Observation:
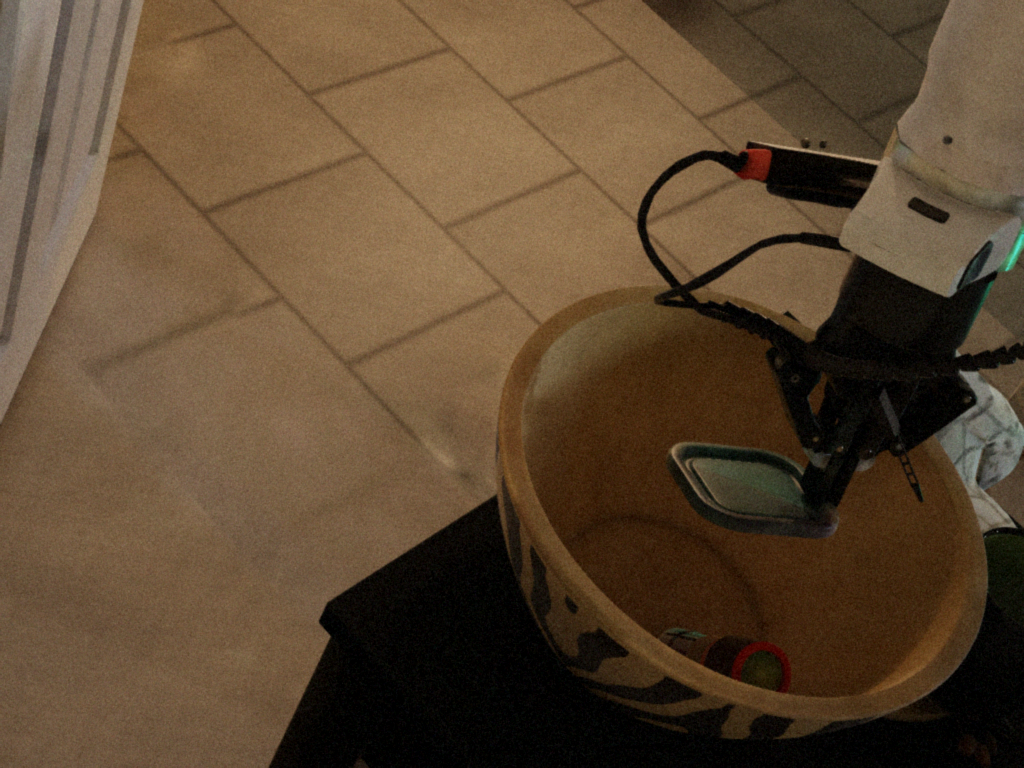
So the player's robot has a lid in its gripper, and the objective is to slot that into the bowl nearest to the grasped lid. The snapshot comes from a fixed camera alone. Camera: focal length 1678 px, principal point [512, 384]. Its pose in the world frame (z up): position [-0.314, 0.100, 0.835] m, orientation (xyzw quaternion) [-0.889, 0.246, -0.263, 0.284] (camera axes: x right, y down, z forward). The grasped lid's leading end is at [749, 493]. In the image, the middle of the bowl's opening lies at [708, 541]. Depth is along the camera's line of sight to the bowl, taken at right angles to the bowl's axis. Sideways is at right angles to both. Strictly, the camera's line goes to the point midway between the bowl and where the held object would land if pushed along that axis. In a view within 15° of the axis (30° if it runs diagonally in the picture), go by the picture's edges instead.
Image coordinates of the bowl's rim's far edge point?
[787, 432]
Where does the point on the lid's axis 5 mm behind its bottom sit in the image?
[752, 486]
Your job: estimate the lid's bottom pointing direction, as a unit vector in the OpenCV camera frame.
[-0.24, 0.88, 0.41]
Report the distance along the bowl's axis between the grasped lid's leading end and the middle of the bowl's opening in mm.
51 mm
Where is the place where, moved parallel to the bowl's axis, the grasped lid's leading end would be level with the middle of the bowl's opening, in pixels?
[714, 542]
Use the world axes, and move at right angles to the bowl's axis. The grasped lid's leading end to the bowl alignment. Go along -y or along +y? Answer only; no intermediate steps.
+y
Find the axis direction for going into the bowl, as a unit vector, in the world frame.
[0.00, 0.00, -1.00]
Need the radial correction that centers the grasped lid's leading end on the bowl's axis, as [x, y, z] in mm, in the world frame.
[-2.4, 2.4, 0.0]
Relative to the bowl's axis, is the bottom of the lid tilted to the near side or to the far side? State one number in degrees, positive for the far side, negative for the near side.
-17
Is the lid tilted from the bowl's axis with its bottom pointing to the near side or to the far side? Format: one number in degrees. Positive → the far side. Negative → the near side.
-17
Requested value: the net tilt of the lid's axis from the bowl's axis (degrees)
23°
